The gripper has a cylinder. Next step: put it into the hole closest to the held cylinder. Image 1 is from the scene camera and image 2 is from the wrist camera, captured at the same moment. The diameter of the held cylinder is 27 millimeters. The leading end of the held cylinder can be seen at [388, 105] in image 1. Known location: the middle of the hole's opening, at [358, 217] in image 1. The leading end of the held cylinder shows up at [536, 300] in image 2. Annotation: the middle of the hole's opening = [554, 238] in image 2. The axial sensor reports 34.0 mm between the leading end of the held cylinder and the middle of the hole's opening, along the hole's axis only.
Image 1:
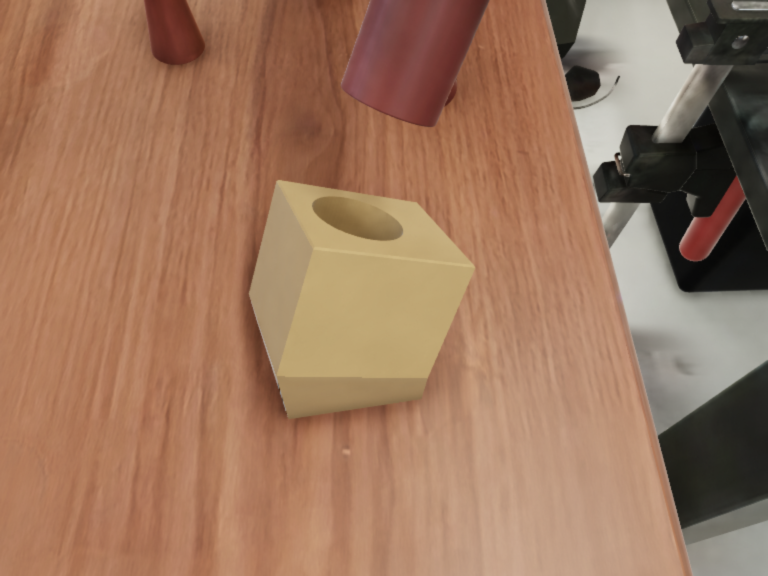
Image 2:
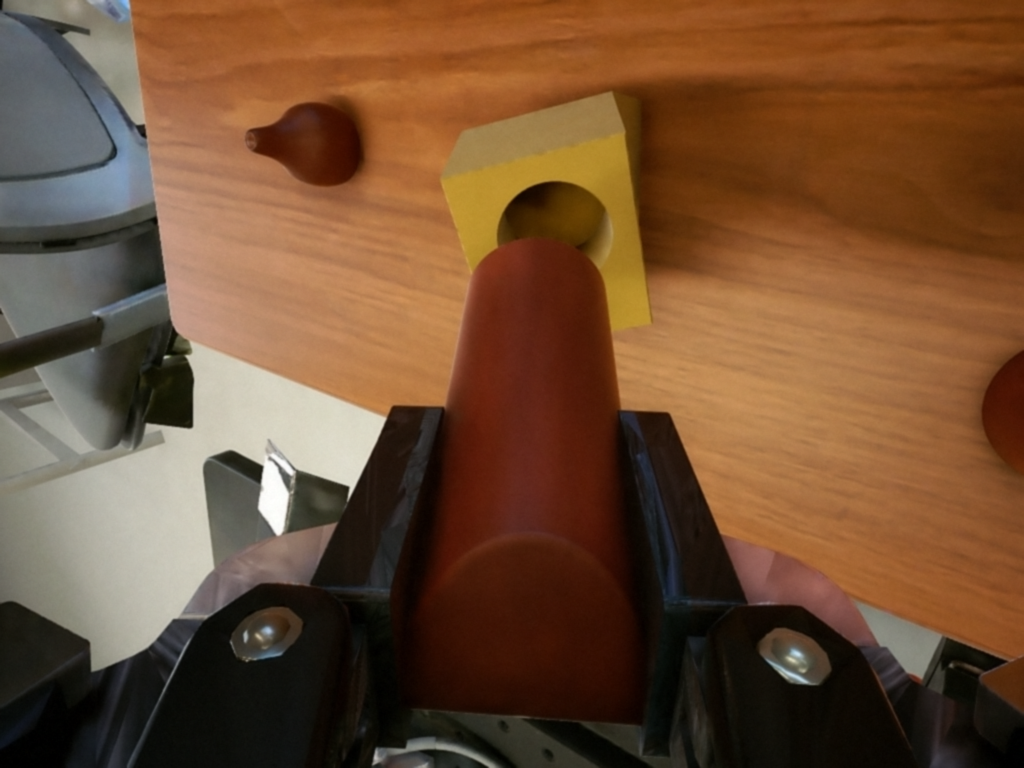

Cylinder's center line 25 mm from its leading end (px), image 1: [426, 8]
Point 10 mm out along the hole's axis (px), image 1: [368, 186]
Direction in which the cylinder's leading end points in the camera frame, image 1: [-0.37, 0.83, 0.42]
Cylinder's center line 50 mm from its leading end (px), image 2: [529, 510]
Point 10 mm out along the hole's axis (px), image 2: [554, 256]
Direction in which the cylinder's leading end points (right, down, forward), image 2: [0.05, -0.66, 0.75]
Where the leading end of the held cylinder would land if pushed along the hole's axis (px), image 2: [539, 230]
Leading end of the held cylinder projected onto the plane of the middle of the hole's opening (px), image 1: [352, 220]
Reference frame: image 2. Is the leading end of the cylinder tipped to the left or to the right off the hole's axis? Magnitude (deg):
Left, 0.6°
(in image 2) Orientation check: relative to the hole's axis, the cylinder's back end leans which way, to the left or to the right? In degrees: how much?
Right, 0.6°
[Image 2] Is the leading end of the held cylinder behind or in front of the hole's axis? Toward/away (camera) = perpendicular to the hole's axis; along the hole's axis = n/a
In front
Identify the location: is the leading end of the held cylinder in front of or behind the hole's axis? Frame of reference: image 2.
In front
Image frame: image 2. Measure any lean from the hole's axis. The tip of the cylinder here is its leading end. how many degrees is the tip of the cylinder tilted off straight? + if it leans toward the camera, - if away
+4.0°
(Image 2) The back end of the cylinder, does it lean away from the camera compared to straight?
Yes
